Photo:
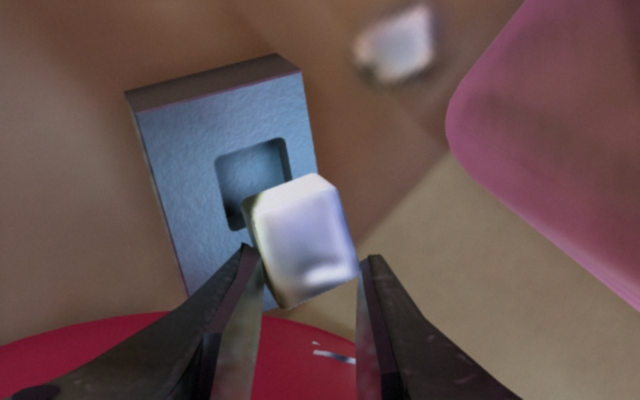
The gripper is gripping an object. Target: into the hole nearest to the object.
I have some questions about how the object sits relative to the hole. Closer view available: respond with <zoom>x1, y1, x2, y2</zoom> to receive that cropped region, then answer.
<zoom>130, 50, 420, 340</zoom>
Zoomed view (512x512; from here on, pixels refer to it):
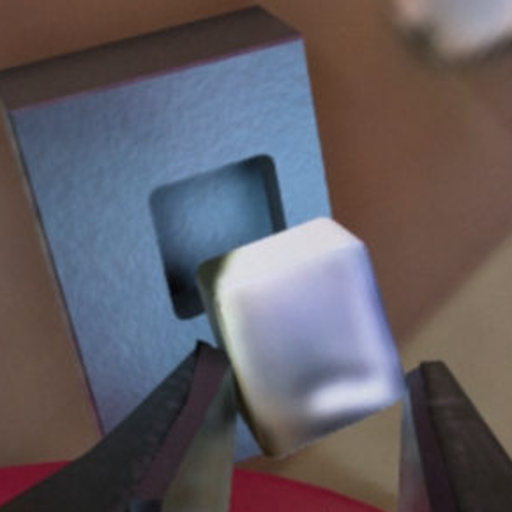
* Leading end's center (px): (287, 319)
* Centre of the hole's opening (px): (223, 238)
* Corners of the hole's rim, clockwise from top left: (143, 188), (272, 151), (297, 283), (176, 322)
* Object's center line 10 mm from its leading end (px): (306, 339)
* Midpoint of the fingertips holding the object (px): (316, 346)
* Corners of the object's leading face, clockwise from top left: (188, 263), (333, 212), (379, 371), (242, 423)
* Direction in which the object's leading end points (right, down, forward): [-0.26, -0.20, 0.94]
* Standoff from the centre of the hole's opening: 33.4 mm
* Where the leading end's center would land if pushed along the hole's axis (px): (213, 224)
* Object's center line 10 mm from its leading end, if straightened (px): (314, 354)
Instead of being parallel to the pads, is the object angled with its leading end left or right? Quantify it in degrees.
16.0° left
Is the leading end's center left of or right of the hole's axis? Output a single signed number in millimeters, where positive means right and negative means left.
-1.5
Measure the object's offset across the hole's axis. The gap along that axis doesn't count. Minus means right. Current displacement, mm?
1.5 mm
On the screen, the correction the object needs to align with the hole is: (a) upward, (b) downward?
(b) downward
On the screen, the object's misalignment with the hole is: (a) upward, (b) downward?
(a) upward
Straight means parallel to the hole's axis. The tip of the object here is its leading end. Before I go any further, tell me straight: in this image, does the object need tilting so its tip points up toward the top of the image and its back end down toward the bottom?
Yes
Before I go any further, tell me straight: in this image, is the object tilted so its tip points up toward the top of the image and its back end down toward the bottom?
No
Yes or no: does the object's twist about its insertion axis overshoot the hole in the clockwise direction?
No
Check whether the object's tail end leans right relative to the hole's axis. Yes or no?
No
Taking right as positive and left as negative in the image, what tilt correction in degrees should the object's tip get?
-5.7°
